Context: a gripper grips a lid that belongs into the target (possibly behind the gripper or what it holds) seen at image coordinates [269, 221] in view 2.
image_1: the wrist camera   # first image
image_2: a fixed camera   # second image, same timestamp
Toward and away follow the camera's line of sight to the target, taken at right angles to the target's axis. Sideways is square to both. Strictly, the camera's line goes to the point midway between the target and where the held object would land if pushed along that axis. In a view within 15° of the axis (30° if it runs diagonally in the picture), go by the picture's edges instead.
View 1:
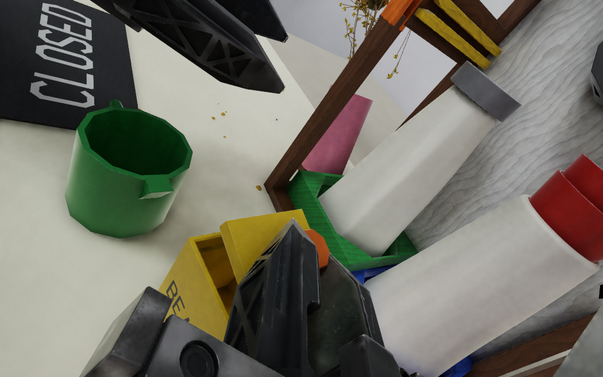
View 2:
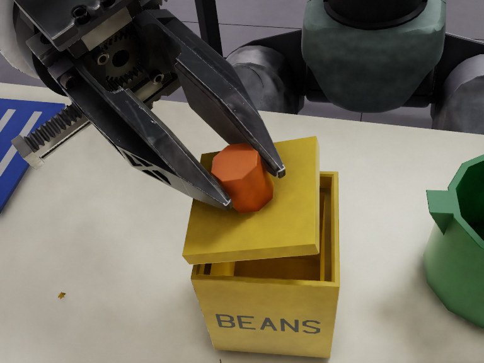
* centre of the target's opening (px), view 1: [260, 272]
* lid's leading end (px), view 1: [275, 267]
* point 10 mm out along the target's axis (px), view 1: [270, 261]
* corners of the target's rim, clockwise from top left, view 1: [194, 240], [274, 224], [320, 302], [241, 342]
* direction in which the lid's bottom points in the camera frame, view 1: [-0.65, 0.45, 0.61]
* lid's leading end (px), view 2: [258, 206]
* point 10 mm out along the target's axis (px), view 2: [268, 205]
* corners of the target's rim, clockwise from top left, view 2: [215, 171], [333, 174], [333, 281], [196, 274]
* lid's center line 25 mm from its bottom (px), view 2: [235, 163]
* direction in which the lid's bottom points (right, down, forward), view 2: [0.33, 0.60, 0.73]
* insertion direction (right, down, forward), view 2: [0.09, 0.63, 0.77]
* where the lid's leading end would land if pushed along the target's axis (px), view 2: [259, 222]
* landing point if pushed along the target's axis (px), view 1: [265, 278]

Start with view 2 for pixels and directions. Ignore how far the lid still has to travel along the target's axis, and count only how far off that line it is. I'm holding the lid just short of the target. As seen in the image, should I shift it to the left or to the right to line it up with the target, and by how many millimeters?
To the right, 3.5 mm

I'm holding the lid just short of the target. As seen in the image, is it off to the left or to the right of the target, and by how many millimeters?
To the left, 3.5 mm

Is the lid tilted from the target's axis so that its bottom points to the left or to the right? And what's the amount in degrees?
right, 14.2°

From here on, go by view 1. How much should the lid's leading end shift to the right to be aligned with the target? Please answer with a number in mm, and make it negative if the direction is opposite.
-3.5
